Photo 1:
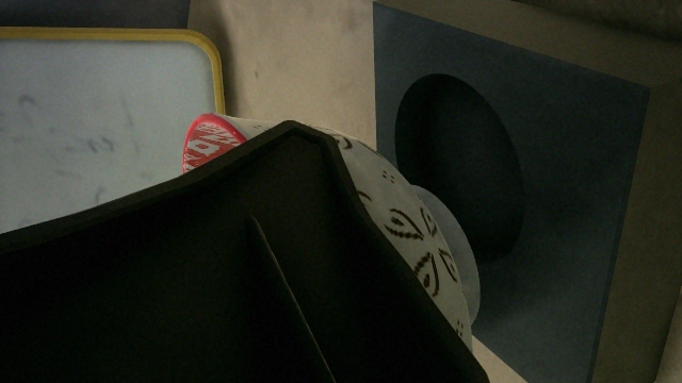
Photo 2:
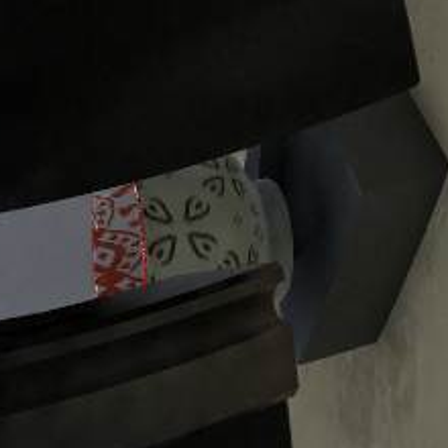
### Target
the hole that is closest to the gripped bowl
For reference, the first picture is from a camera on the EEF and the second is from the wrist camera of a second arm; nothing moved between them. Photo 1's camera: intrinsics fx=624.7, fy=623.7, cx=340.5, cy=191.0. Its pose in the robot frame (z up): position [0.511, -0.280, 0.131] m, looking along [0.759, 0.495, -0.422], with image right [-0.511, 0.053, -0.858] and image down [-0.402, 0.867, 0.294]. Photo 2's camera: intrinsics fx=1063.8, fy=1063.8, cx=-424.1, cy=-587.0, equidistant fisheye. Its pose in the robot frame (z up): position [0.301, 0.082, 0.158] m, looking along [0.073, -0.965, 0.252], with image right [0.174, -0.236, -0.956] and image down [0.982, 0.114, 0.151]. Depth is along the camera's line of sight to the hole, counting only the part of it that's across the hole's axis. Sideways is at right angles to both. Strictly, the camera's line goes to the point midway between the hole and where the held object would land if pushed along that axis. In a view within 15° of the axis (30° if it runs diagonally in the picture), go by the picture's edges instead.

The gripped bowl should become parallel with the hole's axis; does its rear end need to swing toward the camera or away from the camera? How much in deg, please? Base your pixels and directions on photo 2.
Toward, 1°
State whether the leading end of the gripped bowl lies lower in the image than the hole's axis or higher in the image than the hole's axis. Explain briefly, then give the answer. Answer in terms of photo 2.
Leading end at x=273, y=240, hole at x=282, y=192
Gap along the axis ≈ 11.0 mm
Pushed straight in, it lands at x=302, y=232
Its miss has a component of 44.3 px down in the image
Scale that way ≈ 2.51 px/mm
Offset = 44.3 / 2.51 = 17.6 mm
=> Lower
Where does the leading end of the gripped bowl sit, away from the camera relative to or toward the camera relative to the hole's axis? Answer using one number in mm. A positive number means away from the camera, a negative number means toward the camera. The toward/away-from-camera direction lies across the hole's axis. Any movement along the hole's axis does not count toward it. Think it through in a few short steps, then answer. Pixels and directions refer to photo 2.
Photo 2: leading end at x=273, y=240, hole at x=282, y=192
Photo 1: leading end at x=429, y=257, hole at x=451, y=171
Let g be the gap along the axis, d the offset away from photo 2's camera, and s the offset downward in photo 2
s ≈ 17.6 mm
In photo 2 it looks 4.7 mm out along the axis: 0.95 g + 0.3 d - 0.01 s = 4.7
In photo 1 it looks 23.2 mm across the axis (down is positive): -0.95 d + 0.3 s = 23.2
Solving: g = 11.1 mm, d = -18.9 mm
=> -18.9
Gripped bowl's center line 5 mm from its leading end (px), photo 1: x=416, y=263
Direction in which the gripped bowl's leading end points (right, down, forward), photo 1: [0.86, -0.28, 0.42]
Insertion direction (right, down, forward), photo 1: [0.86, -0.29, 0.42]
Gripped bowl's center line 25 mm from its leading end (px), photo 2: x=207, y=255
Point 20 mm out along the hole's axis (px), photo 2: x=232, y=204
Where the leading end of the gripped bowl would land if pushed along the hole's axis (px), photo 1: x=457, y=246
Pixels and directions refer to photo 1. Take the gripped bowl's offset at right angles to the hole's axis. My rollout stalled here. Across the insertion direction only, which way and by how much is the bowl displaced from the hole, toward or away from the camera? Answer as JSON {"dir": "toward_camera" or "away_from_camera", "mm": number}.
{"dir": "away_from_camera", "mm": 12.7}
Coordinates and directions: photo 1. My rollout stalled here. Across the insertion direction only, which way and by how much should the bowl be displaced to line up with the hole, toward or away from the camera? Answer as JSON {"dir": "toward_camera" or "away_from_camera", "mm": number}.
{"dir": "toward_camera", "mm": 12.7}
